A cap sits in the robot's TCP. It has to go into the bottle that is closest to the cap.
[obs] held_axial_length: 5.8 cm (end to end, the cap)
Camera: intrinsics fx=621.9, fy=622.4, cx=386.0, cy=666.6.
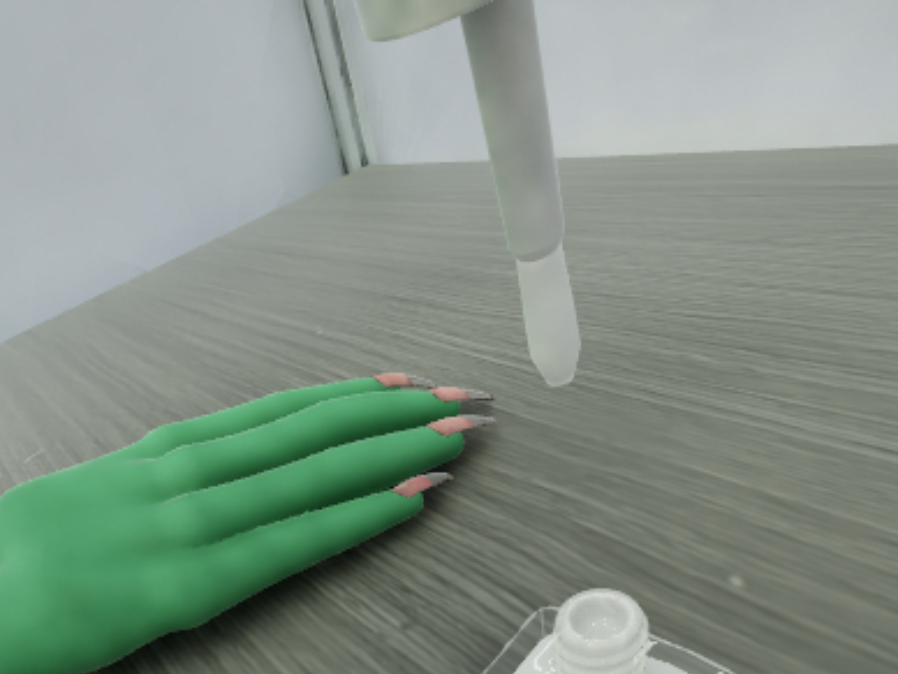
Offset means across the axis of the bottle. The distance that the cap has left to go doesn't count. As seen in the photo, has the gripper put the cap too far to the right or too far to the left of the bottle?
It has put it too far to the left.
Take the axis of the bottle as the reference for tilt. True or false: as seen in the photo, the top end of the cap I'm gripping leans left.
True
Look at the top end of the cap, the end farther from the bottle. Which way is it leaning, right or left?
Left
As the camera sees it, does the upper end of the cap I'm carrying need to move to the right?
Yes
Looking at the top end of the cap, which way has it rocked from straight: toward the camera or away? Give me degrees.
Toward the camera, 8°
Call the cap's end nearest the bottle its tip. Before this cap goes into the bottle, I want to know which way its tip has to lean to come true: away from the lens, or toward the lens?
Toward the lens
